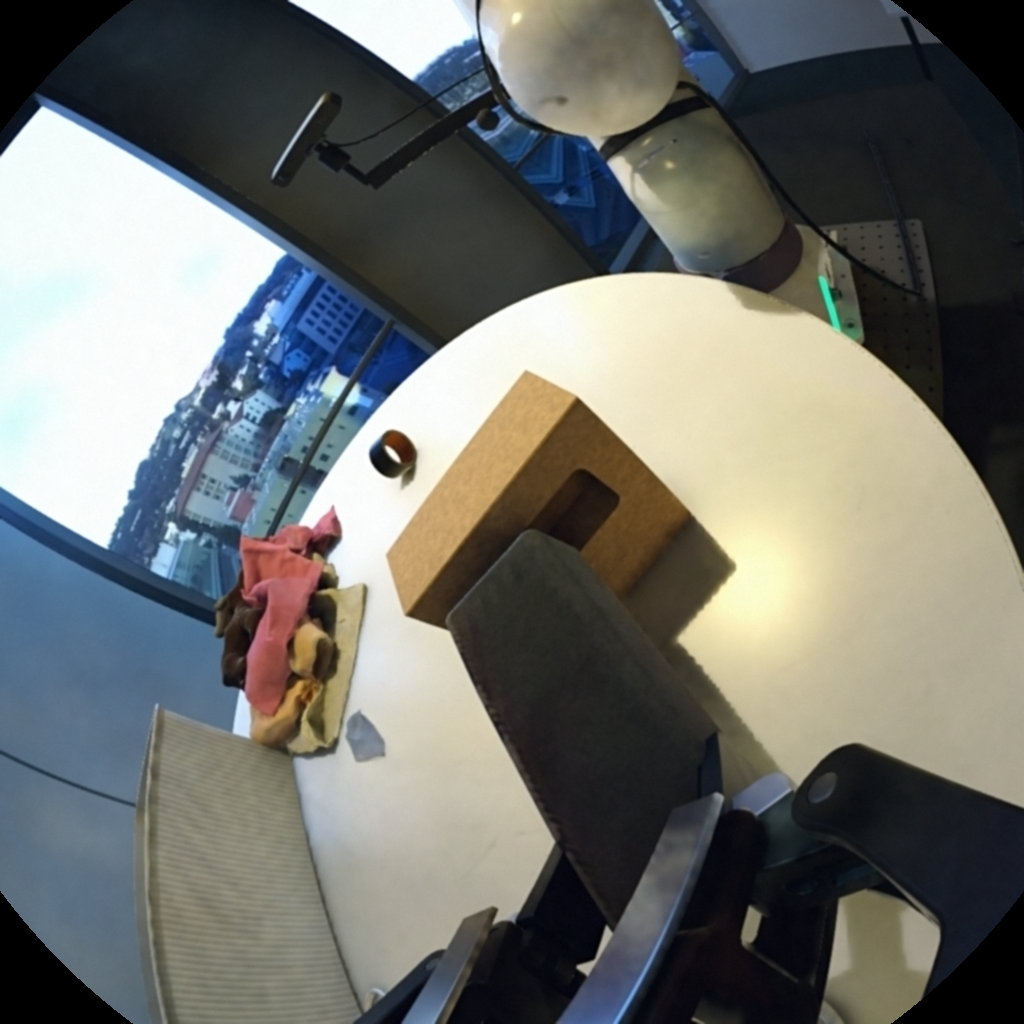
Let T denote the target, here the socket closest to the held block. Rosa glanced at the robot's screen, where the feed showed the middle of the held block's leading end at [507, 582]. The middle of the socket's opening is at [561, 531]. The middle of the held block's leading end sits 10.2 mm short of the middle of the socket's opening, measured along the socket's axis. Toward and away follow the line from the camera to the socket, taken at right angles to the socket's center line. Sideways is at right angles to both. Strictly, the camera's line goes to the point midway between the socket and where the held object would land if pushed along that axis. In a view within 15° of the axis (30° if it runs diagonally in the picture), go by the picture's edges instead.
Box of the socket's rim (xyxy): [494, 461, 623, 591]
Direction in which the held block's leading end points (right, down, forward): [-0.42, -0.58, 0.70]
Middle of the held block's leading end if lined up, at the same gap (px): [574, 545]
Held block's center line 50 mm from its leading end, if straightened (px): [574, 683]
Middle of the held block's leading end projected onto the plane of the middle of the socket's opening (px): [497, 566]
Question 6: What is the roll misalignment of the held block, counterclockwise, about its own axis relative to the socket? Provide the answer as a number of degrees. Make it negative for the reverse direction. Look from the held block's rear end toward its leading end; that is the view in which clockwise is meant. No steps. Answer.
+2
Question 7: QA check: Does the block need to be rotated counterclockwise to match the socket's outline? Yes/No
No
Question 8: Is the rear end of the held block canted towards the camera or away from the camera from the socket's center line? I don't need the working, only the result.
Away
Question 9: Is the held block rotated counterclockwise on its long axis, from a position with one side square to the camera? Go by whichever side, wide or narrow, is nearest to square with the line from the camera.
Yes
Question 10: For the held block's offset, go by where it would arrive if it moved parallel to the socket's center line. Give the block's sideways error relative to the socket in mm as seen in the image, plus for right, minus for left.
-27.7 mm
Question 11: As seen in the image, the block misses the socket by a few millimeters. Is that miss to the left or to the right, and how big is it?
To the left, 27.7 mm
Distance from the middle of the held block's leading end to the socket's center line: 28.5 mm
